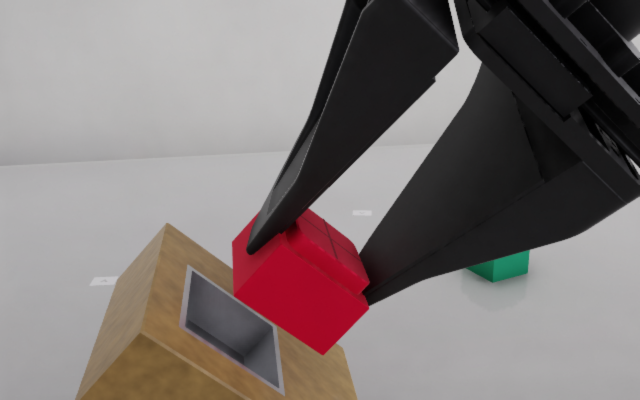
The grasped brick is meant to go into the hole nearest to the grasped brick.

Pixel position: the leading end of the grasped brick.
(275, 296)

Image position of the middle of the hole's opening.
(233, 326)

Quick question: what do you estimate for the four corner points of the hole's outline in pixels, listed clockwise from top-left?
(192, 270), (272, 326), (279, 388), (185, 326)

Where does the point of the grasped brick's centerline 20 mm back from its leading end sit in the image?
(320, 247)

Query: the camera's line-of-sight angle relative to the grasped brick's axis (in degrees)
69 deg

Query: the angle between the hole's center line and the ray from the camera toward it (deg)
66 deg

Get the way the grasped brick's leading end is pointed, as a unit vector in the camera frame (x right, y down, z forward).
[-0.66, 0.72, 0.21]

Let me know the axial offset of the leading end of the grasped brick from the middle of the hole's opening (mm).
15.1 mm

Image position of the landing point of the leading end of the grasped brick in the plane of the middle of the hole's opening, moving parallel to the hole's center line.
(241, 332)

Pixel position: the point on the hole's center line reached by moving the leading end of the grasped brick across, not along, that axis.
(266, 290)

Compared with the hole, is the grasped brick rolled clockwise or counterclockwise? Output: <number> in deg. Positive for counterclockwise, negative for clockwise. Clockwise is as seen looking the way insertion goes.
2

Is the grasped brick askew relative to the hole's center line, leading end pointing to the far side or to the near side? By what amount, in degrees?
Far side, 1 deg

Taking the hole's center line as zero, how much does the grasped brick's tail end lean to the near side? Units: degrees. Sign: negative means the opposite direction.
1

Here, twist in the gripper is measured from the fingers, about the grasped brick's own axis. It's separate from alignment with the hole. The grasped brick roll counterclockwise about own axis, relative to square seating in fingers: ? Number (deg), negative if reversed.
1

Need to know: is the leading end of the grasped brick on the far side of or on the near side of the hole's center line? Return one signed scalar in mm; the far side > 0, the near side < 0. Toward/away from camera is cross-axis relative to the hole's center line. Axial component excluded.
1.3

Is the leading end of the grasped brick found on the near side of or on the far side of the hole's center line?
Far side
